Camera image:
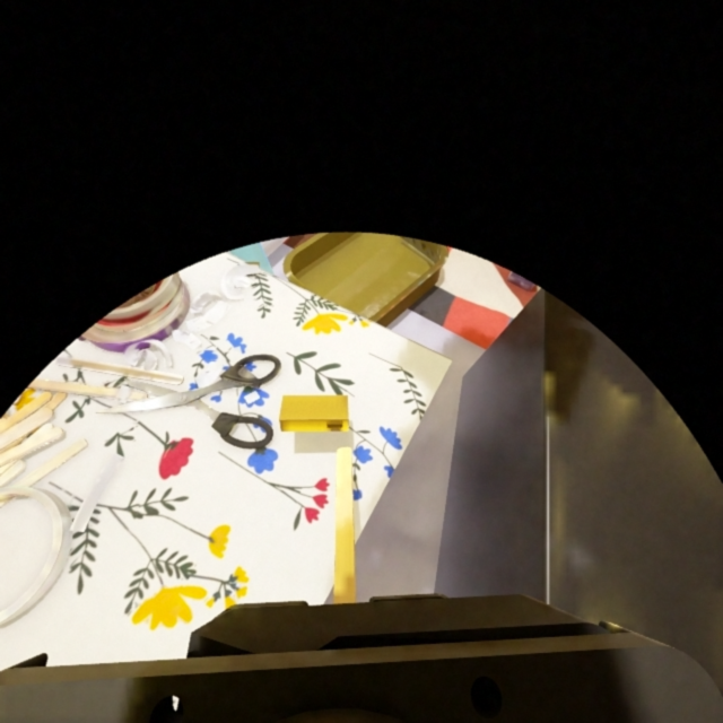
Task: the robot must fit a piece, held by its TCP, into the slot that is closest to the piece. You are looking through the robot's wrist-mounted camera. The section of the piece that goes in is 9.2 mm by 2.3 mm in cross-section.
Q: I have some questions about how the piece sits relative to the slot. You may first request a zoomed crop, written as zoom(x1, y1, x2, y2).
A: zoom(280, 390, 400, 510)
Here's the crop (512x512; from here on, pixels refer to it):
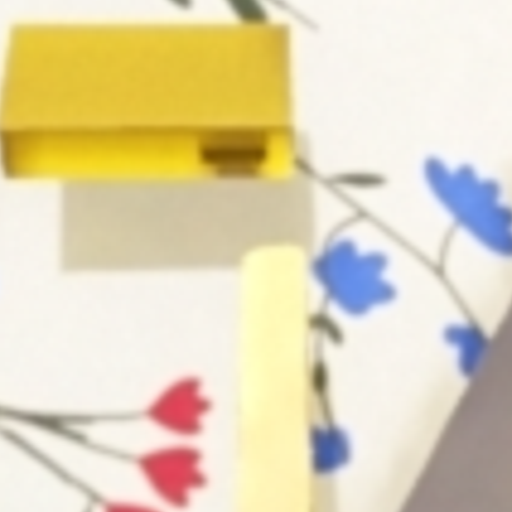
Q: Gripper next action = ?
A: Swing the piece's tail end 8° farther from the camera, pivoting on its leading end. Turn it 12° clockwise, as seen from its tail end. Shift the piece 6.0 mm left. Then slide it straight in.
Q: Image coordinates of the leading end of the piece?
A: (274, 251)
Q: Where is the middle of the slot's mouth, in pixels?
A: (234, 155)
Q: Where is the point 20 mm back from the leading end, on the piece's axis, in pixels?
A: (275, 367)
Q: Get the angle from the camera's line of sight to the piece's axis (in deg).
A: 49
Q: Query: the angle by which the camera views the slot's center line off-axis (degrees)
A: 53
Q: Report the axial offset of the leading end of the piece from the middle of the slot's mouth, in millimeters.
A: 17.8
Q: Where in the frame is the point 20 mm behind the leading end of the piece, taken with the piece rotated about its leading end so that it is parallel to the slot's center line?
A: (276, 378)
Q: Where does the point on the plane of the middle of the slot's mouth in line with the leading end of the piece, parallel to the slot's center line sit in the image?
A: (272, 153)
